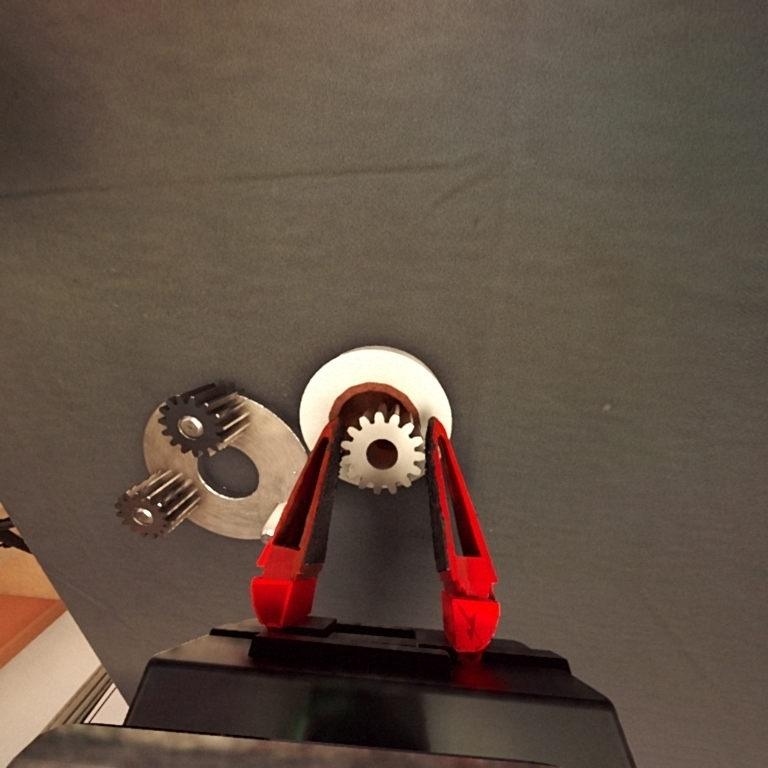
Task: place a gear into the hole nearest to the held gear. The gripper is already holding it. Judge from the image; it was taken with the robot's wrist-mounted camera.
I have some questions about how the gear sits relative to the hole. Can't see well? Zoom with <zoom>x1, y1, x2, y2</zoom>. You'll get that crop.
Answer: <zoom>290, 360, 450, 520</zoom>
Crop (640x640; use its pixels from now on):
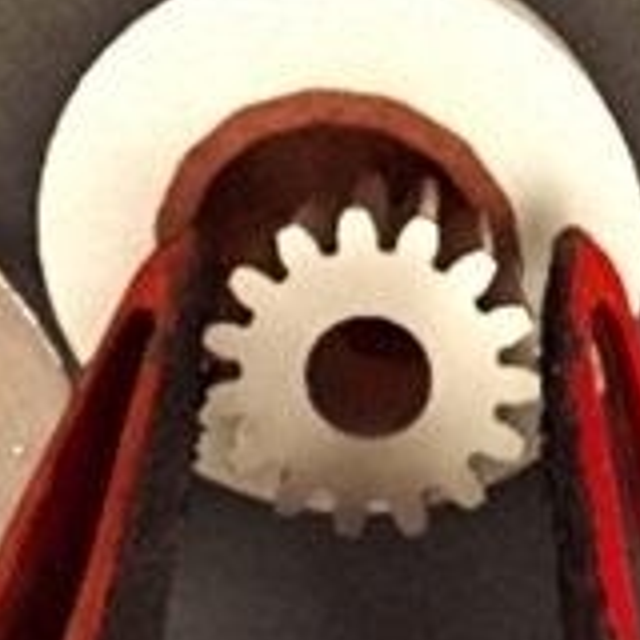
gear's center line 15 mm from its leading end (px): (374, 346)
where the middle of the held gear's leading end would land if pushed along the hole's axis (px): (385, 279)
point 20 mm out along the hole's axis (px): (317, 332)
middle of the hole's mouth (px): (335, 264)
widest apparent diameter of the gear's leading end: 282 px
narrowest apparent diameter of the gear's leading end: 272 px

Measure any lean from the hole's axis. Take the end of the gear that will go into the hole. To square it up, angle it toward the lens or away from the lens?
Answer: Toward the lens

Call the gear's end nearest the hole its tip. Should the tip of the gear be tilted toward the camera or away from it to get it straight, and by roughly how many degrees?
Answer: Toward the camera, 11°

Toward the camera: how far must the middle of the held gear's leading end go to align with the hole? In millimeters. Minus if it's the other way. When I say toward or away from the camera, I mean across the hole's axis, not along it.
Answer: 0.8

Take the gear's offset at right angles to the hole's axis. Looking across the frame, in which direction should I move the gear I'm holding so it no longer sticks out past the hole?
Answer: To the left.
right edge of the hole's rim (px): (484, 295)
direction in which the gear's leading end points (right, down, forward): [0.07, -0.10, 0.99]
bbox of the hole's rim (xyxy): [188, 122, 487, 394]
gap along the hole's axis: 9.1 mm
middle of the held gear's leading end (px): (381, 309)
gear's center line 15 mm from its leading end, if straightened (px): (373, 367)
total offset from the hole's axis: 8.4 mm
